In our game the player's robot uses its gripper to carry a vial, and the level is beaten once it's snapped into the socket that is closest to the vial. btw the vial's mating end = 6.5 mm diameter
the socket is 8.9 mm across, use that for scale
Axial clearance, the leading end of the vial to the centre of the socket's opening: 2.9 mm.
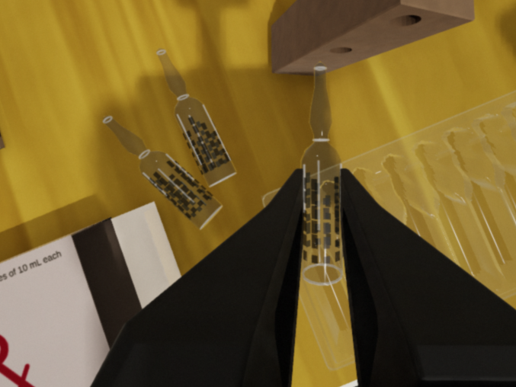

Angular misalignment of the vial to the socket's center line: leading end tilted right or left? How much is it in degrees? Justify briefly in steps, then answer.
Leading end at (320, 61)
50 mm back along its center line: (321, 185)
If it were straight, that would be at (323, 185)
The difference has a component of 1.6 px left
At about 2.52 px/mm, that's 1.6 / 2.52 = 0.6 mm
Its back end leans asin(0.6 / 50) = 1° that way, so its leading end points right
So: right, 1°
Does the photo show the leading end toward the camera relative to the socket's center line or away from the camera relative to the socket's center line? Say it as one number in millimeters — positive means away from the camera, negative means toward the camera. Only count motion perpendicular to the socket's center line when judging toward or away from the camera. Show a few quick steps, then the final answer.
Leading end at (320, 61), socket at (340, 50)
Gap along the axis ≈ 2.9 mm
Pushed straight in, it lands at (320, 54)
Its miss has a component of 2.9 px away from the camera
Scale that way ≈ 0.64 px/mm
Offset = 2.9 / 0.64 = 4.5 mm
So: 4.5
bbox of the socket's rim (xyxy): [329, 47, 351, 53]
